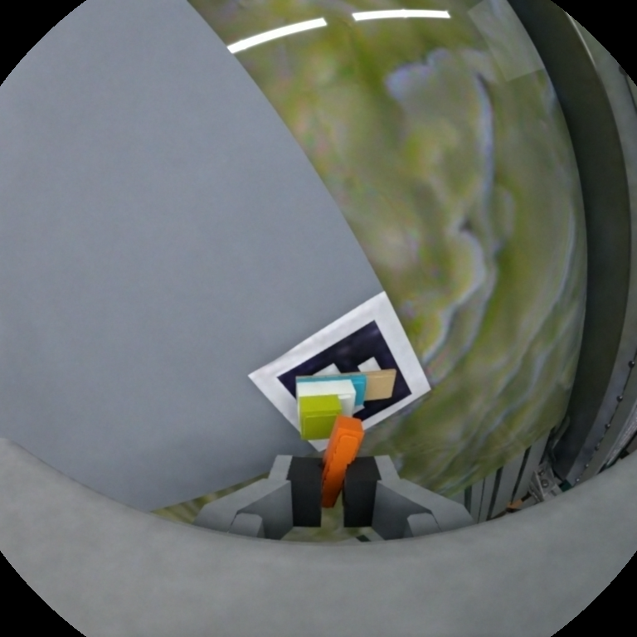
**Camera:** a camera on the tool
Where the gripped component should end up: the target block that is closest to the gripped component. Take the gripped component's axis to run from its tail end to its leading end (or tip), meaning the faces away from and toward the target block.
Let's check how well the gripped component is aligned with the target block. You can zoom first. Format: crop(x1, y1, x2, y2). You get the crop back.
crop(280, 390, 400, 510)
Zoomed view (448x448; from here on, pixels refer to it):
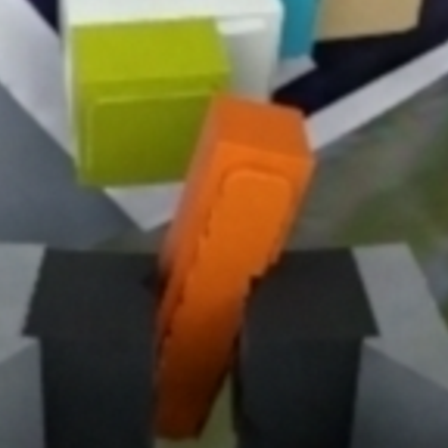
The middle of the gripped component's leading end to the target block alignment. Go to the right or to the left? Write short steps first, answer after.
Leading end at [206, 247], target block at [155, 143]
Gap along the axis ≈ 16.5 mm
Pushed straight on, it lands at [177, 128]
Its miss has a component of 24.9 px to the right
Scale that way ≈ 9.7 px/mm
Offset = 24.9 / 9.7 = 2.6 mm
Final answer: left
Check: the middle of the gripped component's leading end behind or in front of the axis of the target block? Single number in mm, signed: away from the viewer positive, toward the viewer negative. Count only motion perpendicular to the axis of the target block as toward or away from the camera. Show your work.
Leading end at [206, 247], target block at [155, 143]
Gap along the axis ≈ 16.5 mm
Pushed straight on, it lands at [177, 128]
Its miss has a component of 10.6 px toward the viewer
Scale that way ≈ 6.61 px/mm
Offset = 10.6 / 6.61 = 1.6 mm
Final answer: -1.6
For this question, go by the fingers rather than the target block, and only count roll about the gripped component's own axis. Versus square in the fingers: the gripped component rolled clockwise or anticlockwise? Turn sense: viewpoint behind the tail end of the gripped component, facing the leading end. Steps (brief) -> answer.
Across its leading end, its midline runs from [165, 238] to [247, 255]
Square in the fingers, that would run from [163, 247] to [249, 247]
So it's rolled about 15° clockwise
Final answer: clockwise
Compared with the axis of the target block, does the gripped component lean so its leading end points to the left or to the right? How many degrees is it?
right, 7 degrees
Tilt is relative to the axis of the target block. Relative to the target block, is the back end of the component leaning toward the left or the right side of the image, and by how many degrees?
Toward the left side, 7 degrees
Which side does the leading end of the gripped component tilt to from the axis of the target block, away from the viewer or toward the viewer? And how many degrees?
away, 19 degrees
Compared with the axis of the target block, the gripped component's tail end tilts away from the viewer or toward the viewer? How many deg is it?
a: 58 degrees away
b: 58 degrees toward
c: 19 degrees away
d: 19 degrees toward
d
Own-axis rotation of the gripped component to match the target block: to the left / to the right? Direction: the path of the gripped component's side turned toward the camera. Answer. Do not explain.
left
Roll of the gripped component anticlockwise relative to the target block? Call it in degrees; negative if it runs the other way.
-14
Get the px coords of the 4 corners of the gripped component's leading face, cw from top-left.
[215, 90], [302, 110], [198, 377], [121, 361]
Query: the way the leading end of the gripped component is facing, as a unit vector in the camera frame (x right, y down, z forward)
[0.04, -0.08, 1.00]
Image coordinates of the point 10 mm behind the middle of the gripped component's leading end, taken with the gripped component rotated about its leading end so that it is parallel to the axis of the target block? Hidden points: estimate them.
[228, 333]
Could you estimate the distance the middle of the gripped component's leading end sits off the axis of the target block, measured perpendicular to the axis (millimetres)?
3.0 mm
